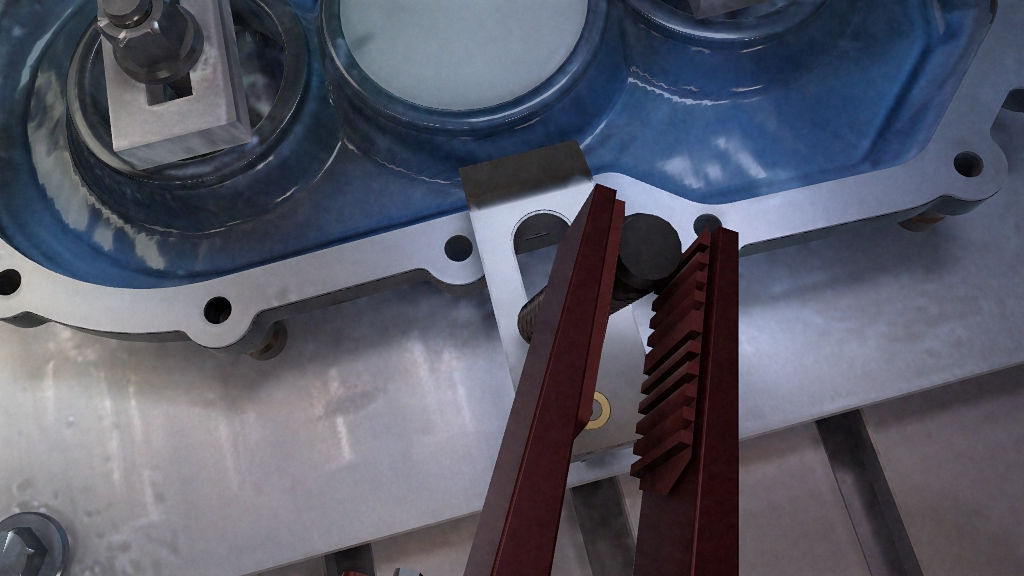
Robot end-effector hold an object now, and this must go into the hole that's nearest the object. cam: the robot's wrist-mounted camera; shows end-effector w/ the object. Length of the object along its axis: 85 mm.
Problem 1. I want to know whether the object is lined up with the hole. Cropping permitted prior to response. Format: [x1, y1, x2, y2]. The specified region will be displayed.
[380, 160, 780, 560]
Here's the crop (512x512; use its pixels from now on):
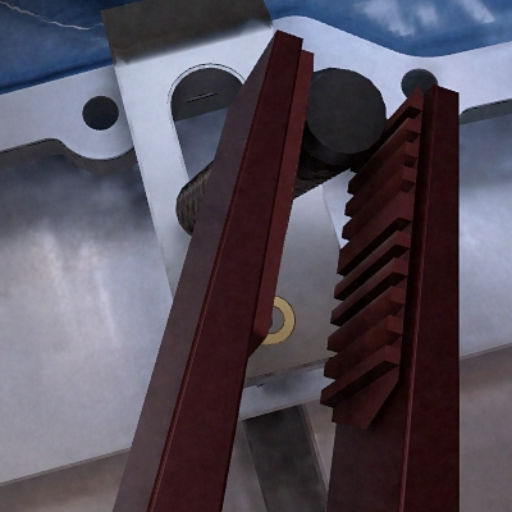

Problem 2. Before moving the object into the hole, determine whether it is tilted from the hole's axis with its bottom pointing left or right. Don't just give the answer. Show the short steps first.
Bottom at [208, 208]
50 mm back along its center line: [273, 162]
If it were straight, that would be at [204, 140]
The difference has a component of 69.6 px right
At about 5.68 px/mm, that's 69.6 / 5.68 = 12.3 mm
Its back end leans asin(12.3 / 50) = 14° that way, so its bottom points left
Final answer: left

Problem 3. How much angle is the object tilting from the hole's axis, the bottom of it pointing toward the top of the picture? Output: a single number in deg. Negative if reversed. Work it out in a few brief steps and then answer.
Bottom at [208, 208]
50 mm back along its center line: [273, 162]
If it were straight, that would be at [204, 140]
The difference has a component of 19.7 px toward the bottom of the picture
At about 5.41 px/mm, that's 19.7 / 5.41 = 3.6 mm
Its back end leans asin(3.6 / 50) = 4° that way, so its bottom points toward the top of the picture
Final answer: 4

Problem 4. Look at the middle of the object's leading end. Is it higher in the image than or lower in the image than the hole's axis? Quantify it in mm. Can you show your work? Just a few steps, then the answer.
Bottom at [208, 208], hole at [226, 163]
Gap along the axis ≈ 7.6 mm
Pushed straight in, it lands at [208, 216]
Its miss has a component of 52.7 px toward the bottom of the picture
Scale that way ≈ 4.16 px/mm
Offset = 52.7 / 4.16 = 12.7 mm
Final answer: lower, 12.7 mm

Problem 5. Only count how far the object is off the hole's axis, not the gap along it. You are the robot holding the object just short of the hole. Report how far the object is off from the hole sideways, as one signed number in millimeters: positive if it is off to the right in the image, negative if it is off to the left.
-4.4 mm

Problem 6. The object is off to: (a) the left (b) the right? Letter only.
a

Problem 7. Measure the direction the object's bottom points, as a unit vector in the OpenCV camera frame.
[-0.20, 0.21, 0.96]

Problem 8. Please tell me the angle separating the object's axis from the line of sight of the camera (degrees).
17 deg

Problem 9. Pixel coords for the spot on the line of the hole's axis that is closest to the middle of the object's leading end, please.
[226, 154]

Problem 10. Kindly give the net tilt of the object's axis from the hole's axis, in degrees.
15 deg
